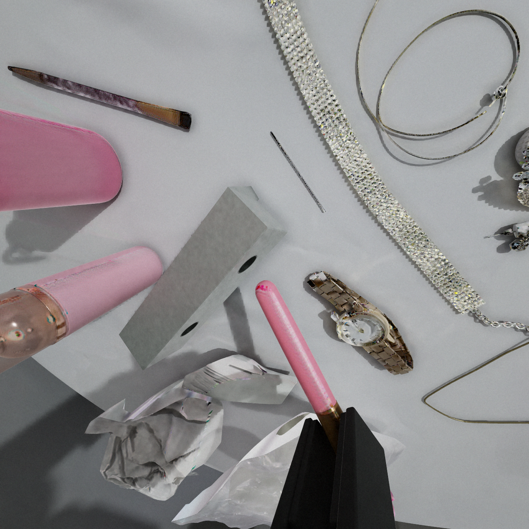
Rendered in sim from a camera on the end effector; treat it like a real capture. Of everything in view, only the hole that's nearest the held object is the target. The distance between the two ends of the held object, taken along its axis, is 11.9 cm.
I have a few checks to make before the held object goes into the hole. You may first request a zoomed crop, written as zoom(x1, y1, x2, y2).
zoom(180, 250, 340, 410)
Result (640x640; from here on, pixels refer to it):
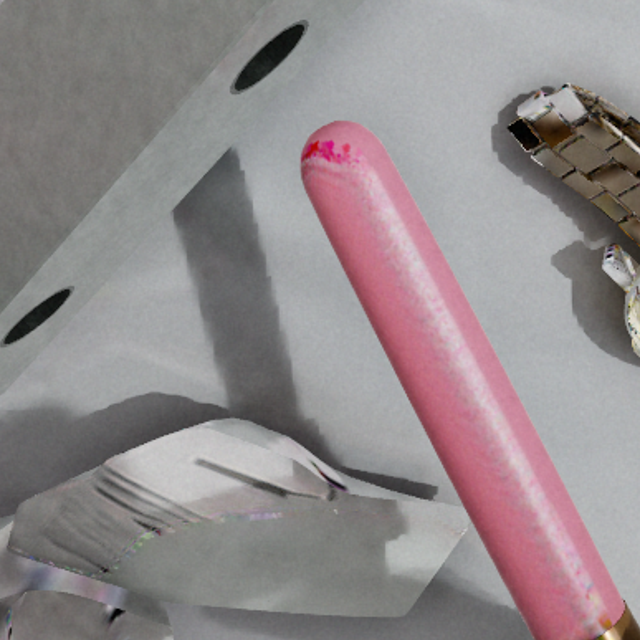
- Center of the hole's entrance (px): [269, 57]
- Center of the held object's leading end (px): [322, 126]
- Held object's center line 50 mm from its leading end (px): [502, 464]
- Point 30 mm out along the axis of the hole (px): [408, 211]
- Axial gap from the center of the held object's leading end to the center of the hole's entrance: 13.1 mm
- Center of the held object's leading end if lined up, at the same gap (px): [328, 123]
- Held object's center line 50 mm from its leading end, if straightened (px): [576, 408]

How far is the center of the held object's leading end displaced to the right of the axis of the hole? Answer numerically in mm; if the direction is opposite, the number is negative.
-1.0

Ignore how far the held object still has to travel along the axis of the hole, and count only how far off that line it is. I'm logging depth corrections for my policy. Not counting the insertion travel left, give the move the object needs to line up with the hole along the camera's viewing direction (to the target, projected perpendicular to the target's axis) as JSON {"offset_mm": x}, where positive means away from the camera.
{"offset_mm": 1.7}
